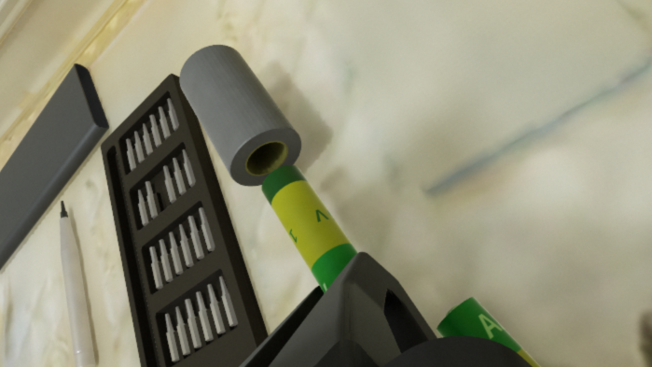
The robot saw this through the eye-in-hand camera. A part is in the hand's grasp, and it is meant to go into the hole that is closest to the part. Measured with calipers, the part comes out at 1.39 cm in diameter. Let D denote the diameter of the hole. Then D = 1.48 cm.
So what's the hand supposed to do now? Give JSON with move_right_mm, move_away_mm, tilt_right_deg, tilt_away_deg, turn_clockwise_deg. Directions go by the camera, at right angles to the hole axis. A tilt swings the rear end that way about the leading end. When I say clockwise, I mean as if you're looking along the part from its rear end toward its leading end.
{"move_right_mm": 0.0, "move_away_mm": 3.3, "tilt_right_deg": 0, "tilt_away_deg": 1, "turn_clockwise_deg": 0}

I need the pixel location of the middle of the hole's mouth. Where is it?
(267, 158)

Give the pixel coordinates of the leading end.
(280, 180)

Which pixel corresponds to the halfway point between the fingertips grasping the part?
(354, 285)

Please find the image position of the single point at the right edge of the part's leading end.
(299, 168)

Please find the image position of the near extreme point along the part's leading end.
(273, 169)

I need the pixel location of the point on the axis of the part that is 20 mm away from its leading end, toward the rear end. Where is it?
(311, 226)

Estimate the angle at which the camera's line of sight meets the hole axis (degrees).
53°

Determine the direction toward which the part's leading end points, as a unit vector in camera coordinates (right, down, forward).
[-0.50, -0.70, 0.52]

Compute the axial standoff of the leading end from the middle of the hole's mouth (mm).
12.5 mm

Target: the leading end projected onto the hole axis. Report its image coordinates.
(283, 184)

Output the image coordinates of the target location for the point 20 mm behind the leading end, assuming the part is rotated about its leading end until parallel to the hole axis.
(311, 227)

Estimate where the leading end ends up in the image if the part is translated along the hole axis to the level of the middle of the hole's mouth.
(263, 153)

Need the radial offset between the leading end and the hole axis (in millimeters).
3.3 mm
